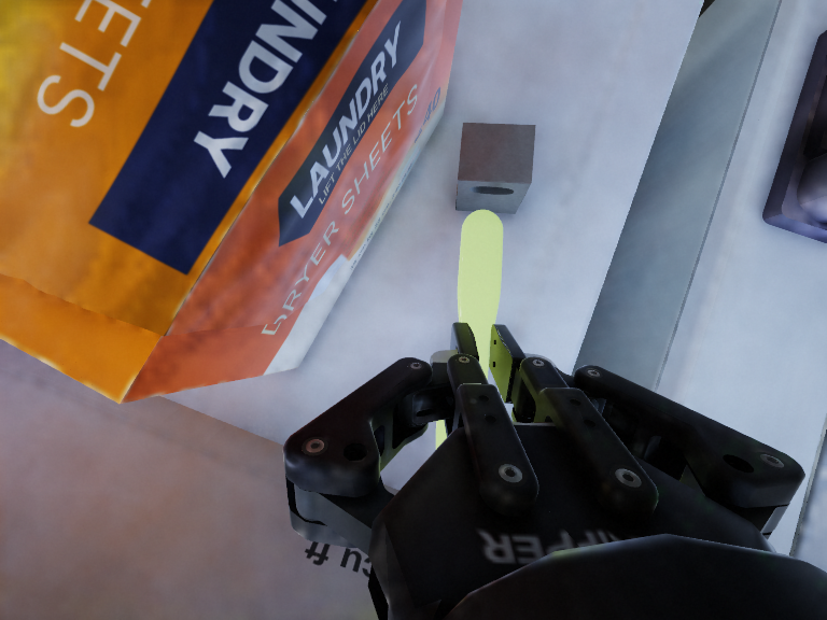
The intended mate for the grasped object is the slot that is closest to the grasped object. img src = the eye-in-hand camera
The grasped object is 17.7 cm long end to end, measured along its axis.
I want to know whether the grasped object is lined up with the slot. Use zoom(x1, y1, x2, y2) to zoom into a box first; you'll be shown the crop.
zoom(380, 140, 610, 370)
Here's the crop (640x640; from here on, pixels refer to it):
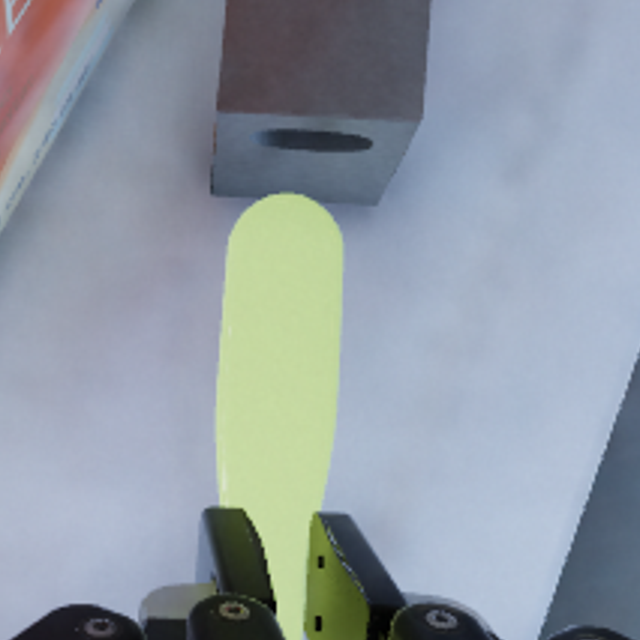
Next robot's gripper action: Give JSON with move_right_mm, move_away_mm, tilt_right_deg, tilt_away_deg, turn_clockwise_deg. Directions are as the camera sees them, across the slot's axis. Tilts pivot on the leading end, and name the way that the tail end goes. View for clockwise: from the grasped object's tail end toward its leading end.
{"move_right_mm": 3.2, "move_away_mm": -1.7, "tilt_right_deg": 0, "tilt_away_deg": 0, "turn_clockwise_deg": 0}
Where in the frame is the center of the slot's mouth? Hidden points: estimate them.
[311, 140]
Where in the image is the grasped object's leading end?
[289, 194]
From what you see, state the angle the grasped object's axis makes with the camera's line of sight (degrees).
67°
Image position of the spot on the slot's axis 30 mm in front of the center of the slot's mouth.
[298, 294]
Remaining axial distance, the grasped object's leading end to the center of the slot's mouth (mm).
10 mm
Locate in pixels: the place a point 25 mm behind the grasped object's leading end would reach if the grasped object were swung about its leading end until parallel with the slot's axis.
[278, 321]
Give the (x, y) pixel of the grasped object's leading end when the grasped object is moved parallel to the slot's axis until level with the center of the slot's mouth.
[293, 144]
